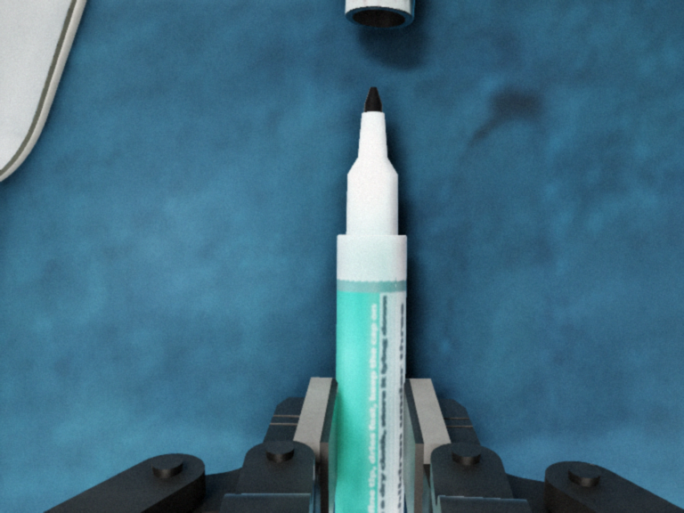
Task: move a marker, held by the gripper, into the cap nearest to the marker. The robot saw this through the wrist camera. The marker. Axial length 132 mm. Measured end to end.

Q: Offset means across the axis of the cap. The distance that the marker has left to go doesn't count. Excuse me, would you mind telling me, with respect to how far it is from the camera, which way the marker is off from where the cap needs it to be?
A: Too near the camera
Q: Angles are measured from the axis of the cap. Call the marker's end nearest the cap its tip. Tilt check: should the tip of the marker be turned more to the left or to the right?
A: right
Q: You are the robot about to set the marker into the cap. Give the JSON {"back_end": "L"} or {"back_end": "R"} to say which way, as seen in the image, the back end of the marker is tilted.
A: {"back_end": "R"}
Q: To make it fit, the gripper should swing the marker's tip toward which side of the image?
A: Right
